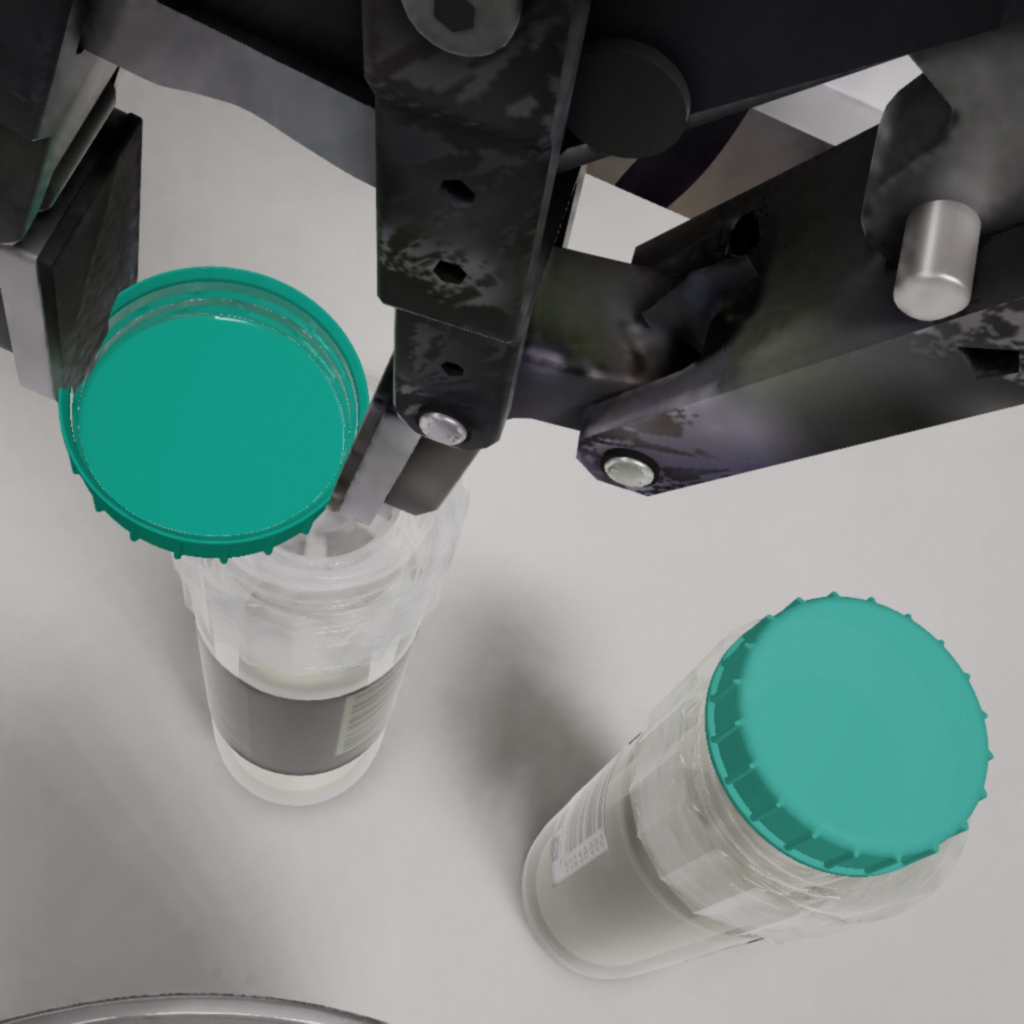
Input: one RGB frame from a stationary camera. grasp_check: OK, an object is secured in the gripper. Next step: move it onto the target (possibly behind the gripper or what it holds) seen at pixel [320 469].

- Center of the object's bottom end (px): (215, 433)
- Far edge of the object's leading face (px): (219, 310)
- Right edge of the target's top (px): (443, 470)
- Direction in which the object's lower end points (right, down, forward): [-0.31, 0.32, 0.90]
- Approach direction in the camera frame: [-0.19, 0.46, 0.87]
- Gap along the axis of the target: 8.9 mm
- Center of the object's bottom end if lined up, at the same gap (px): (323, 439)
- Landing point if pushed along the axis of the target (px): (218, 464)
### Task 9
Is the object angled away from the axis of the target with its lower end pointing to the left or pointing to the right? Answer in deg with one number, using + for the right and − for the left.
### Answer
-6
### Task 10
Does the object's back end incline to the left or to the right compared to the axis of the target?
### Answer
Right
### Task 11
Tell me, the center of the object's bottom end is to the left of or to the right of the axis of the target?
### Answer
Left
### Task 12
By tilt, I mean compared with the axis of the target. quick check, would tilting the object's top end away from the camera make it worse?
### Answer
no
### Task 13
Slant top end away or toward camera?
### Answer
away
